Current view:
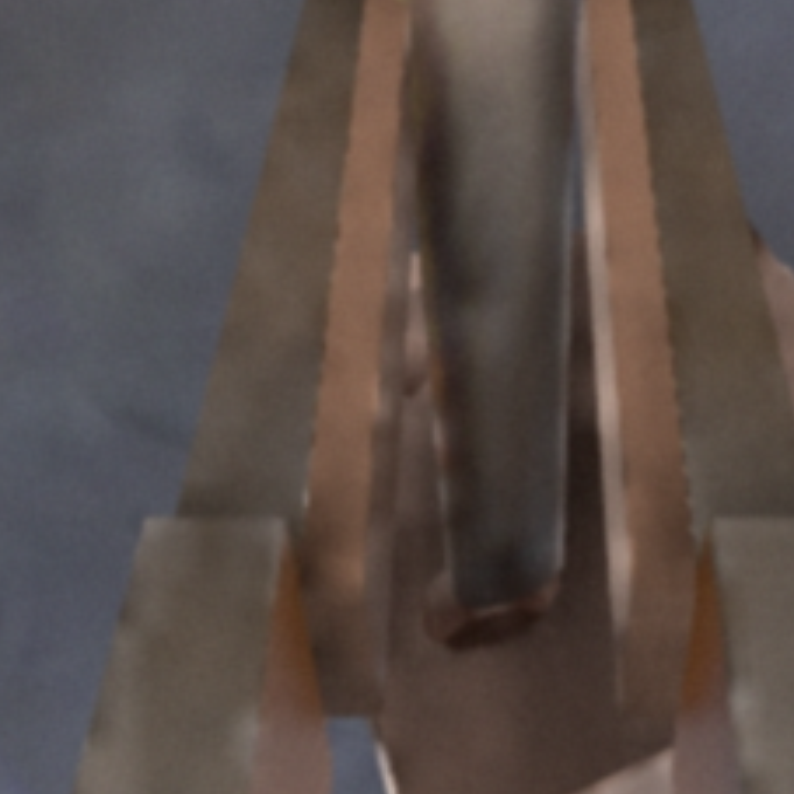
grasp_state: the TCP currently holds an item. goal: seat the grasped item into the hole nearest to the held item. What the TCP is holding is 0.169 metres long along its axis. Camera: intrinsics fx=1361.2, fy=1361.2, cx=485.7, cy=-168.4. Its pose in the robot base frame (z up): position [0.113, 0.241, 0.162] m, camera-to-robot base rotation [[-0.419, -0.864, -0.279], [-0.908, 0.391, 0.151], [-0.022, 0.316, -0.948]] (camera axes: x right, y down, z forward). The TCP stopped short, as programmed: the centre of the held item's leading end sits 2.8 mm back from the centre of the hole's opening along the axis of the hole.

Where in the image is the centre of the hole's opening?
(489, 595)
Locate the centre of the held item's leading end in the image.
(505, 585)
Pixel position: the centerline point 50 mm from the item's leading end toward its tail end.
(499, 125)
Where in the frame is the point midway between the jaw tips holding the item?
(498, 10)
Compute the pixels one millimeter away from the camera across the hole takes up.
11.2
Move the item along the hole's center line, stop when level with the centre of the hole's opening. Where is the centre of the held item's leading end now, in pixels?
(507, 600)
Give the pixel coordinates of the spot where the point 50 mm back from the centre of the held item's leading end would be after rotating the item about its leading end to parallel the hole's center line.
(477, 221)
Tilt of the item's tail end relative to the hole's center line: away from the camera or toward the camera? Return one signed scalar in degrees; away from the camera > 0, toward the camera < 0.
+11.1
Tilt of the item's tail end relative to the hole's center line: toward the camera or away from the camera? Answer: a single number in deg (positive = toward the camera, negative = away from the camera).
-11.1
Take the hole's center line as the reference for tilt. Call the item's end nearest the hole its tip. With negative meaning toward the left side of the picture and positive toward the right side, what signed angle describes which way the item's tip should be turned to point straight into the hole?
+2.7°
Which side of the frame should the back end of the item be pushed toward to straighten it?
Left
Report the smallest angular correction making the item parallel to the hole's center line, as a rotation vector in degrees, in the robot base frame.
[-5, -10, 2]
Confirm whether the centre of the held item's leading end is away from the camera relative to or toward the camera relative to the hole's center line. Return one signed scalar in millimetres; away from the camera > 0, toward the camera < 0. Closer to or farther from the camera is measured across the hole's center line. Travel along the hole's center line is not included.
-0.6
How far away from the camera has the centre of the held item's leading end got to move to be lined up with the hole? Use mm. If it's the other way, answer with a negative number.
+0.6
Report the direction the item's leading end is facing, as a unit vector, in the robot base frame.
[-0.91, 0.40, -0.09]
